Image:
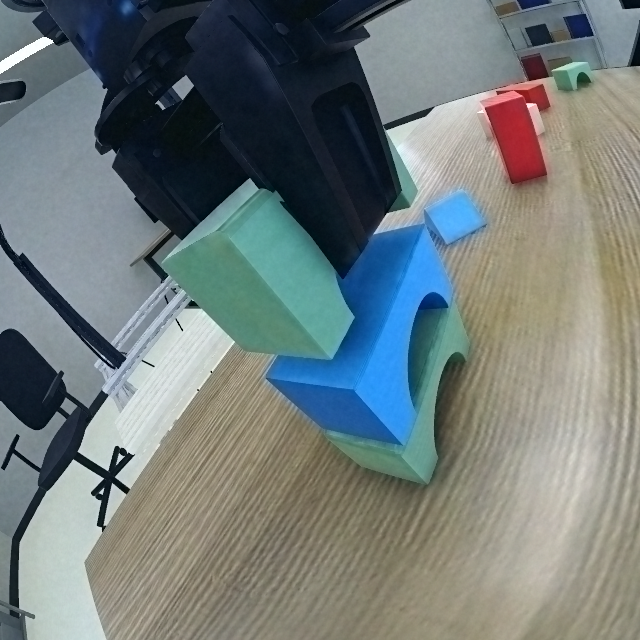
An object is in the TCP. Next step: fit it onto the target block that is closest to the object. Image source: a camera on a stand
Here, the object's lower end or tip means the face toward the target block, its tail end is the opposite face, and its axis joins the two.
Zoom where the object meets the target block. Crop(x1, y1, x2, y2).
crop(160, 150, 500, 490)
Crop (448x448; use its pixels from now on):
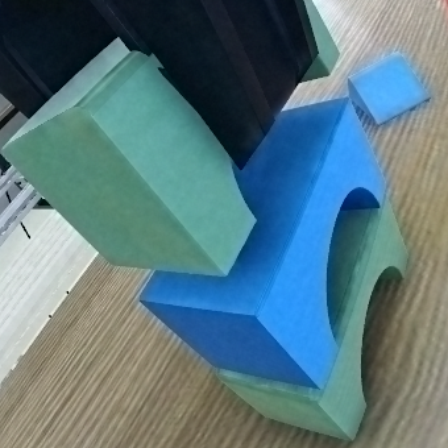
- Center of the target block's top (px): (252,186)
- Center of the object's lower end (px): (237,148)
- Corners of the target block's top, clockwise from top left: (249,116), (350,92), (256,317), (134,300)
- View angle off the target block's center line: 59°

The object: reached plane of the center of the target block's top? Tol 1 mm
No
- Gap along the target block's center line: 8.6 mm
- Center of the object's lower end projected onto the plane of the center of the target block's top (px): (258,179)

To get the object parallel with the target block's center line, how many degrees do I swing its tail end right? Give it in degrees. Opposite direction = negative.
1

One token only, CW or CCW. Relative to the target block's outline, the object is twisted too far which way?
CW

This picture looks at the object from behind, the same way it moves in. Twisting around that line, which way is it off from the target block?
Clockwise.
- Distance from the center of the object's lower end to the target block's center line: 2.2 mm
